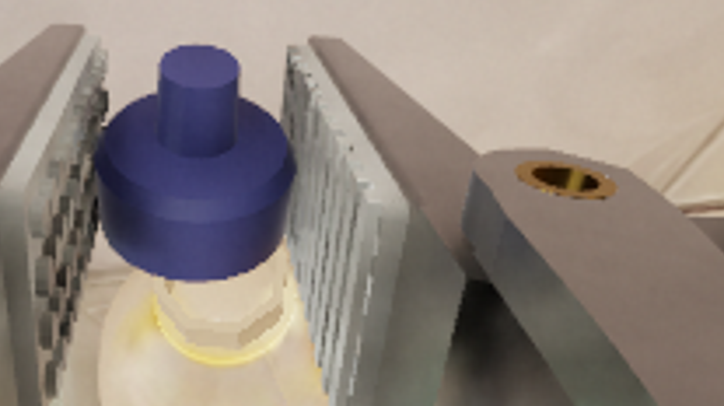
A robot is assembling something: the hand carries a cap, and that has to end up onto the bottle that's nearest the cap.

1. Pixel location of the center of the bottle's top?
[221, 271]
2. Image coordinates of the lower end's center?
[194, 212]
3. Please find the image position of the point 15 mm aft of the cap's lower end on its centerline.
[197, 118]
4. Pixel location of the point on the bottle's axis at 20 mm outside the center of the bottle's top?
[211, 197]
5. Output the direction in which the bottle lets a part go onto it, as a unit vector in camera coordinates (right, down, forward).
[0.05, 0.43, 0.90]
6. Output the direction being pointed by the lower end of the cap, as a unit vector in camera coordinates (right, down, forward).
[-0.06, 0.67, 0.74]
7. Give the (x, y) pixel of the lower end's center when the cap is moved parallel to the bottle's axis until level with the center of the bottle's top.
[201, 253]
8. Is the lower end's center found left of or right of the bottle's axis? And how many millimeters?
left, 2.5 mm
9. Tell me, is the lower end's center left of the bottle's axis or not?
yes
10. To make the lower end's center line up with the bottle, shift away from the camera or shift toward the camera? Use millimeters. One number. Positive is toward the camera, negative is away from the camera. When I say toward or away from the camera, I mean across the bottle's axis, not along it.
3.5
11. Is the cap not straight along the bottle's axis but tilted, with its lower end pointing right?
no
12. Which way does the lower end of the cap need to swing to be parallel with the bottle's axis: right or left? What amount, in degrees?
right, 9 degrees
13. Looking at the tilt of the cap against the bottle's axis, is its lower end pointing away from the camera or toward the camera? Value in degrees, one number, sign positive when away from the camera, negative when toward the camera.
-16
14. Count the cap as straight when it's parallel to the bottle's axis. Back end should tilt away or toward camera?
toward
